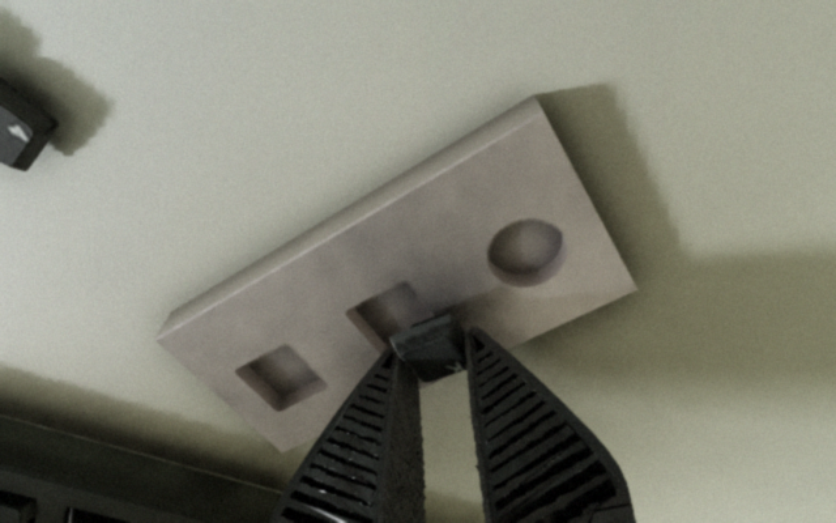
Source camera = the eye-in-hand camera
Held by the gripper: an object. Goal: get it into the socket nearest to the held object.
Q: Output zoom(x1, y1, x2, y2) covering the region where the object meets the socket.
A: zoom(260, 150, 540, 430)
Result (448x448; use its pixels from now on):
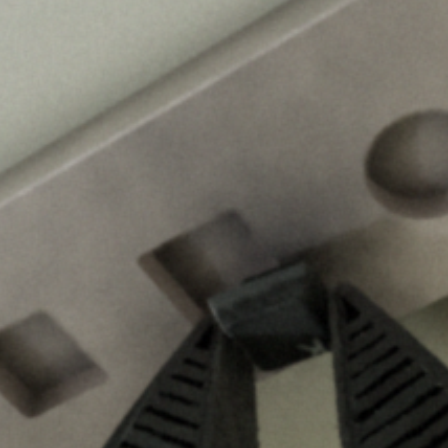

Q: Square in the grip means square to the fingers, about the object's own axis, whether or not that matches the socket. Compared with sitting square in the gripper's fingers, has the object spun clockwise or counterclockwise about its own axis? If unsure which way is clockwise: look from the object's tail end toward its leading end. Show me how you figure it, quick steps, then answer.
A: Across its leading end, its midline runs from x=255, y=299 to x=309, y=279
Square in the fingers, that would run from x=253, y=296 to x=310, y=282
So it's rolled about 9° counterclockwise
Answer: Counterclockwise

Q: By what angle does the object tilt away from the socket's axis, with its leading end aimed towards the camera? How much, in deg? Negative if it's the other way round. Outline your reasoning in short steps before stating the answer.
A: Leading end at x=281, y=289
10 mm back along its center line: x=282, y=337
If it were straight, that would be at x=282, y=330
The difference has a component of 6.8 px away from the camera
At about 4.9 px/mm, that's 6.8 / 4.9 = 1.4 mm
Its tail end leans asin(1.4 / 10) = 8° that way, so its leading end points towards the camera
Answer: 8

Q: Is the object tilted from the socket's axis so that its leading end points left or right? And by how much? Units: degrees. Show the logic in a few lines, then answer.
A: Leading end at x=281, y=289
10 mm back along its center line: x=282, y=337
If it were straight, that would be at x=282, y=330
The difference has a component of 0.0 px right
At about 6.47 px/mm, that's 0.0 / 6.47 = 0.0 mm
Its tail end leans asin(0.0 / 10) = 0° that way
Answer: 0 degrees

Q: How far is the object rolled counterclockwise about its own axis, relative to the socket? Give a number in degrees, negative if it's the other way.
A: -4

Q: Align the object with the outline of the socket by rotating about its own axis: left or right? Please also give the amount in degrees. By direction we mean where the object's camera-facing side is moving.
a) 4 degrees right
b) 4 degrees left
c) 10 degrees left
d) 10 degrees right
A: b

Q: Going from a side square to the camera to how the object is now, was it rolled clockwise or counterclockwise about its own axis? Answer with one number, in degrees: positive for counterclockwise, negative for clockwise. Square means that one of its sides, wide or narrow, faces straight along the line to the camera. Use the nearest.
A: 27
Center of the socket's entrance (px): x=216, y=274
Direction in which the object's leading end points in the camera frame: [0.01, -0.64, 0.77]
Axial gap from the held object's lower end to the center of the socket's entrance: 3.1 mm
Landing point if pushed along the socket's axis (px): x=281, y=277
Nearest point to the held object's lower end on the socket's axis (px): x=215, y=285
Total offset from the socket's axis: 10.8 mm
